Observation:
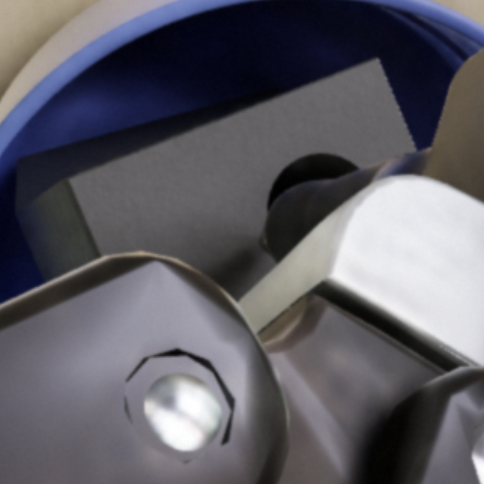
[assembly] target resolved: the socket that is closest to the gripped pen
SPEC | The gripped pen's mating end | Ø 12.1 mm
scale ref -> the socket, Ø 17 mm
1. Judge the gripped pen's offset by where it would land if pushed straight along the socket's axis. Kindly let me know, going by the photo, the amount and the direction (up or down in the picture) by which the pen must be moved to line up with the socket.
Up, 1.2 mm
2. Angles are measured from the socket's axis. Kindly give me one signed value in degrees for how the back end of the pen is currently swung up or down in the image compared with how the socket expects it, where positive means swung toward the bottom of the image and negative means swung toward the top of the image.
+2°
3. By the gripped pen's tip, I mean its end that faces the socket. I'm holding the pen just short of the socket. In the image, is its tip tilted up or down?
Up
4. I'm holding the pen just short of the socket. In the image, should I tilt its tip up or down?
Down
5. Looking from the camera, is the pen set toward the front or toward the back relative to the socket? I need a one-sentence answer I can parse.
It is set toward the front.
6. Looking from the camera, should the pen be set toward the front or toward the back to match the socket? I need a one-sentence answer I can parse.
It should be set toward the back.
